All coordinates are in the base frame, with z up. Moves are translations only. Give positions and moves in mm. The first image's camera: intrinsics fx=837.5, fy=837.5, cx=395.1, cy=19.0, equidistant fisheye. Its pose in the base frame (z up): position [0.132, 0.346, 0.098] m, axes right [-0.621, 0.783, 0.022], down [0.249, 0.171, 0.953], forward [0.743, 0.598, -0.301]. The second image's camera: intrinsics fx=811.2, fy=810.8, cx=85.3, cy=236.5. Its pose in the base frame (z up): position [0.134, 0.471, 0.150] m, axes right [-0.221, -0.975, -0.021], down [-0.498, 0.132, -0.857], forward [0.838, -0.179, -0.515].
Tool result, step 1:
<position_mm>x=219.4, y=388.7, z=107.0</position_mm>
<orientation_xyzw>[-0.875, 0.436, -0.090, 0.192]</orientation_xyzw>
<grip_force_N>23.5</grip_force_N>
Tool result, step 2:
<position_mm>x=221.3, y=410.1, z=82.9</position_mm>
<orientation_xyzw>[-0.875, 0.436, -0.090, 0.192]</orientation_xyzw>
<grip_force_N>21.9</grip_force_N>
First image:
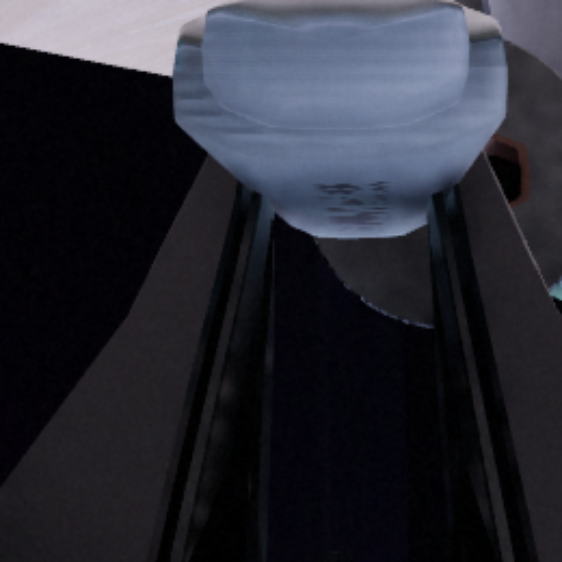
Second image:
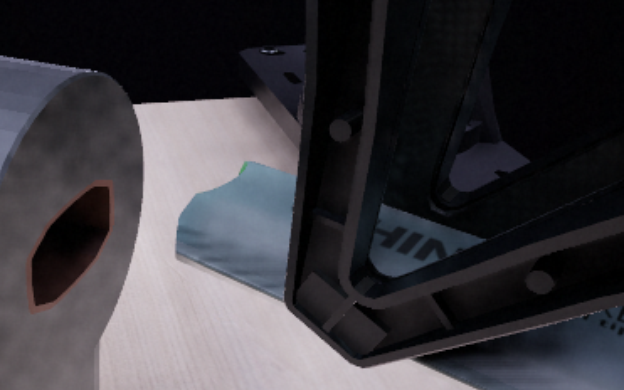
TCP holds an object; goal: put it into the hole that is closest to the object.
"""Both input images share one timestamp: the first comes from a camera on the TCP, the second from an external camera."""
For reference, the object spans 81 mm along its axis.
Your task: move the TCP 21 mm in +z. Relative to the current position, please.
x=0.0, y=0.0, z=21.0
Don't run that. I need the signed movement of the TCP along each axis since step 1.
x=1.9, y=21.4, z=-24.1
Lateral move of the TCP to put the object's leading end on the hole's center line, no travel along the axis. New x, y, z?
x=212.0, y=418.2, z=77.7
